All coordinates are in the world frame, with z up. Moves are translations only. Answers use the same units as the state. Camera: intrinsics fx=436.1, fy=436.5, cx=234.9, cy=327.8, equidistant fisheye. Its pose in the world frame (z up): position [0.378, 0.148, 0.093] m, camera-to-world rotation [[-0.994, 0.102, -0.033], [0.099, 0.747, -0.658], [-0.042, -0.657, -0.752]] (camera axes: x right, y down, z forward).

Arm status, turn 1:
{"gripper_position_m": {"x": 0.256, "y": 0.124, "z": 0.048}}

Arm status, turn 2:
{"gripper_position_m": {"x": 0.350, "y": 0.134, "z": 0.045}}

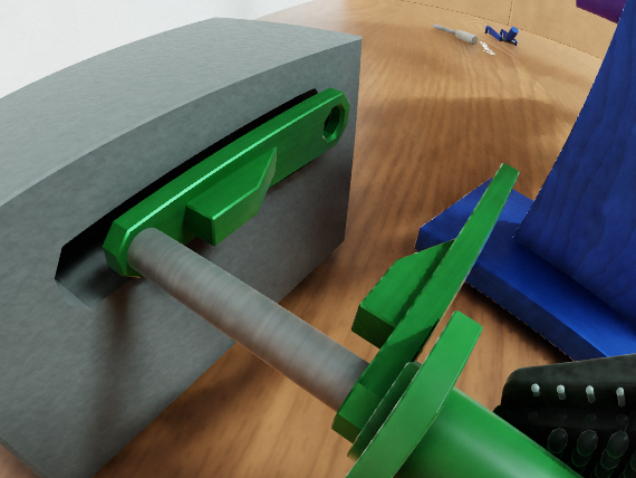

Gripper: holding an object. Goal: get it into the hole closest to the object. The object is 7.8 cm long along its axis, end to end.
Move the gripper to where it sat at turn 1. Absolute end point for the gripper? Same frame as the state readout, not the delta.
{"x": 0.256, "y": 0.124, "z": 0.048}

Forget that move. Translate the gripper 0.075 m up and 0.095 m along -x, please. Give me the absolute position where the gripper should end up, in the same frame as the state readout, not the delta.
{"x": 0.255, "y": 0.134, "z": 0.120}
